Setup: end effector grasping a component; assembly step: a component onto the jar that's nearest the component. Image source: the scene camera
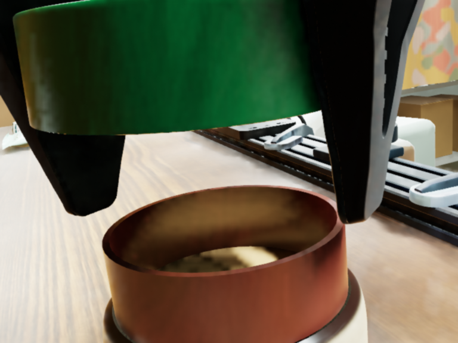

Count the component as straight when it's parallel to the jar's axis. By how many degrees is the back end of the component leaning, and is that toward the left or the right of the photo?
1.6°, toward the right.

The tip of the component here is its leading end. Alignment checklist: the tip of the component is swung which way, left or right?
left

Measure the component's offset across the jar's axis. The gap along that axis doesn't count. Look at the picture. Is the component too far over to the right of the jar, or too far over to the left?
left

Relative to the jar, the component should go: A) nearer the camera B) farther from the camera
B

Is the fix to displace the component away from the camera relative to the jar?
Yes
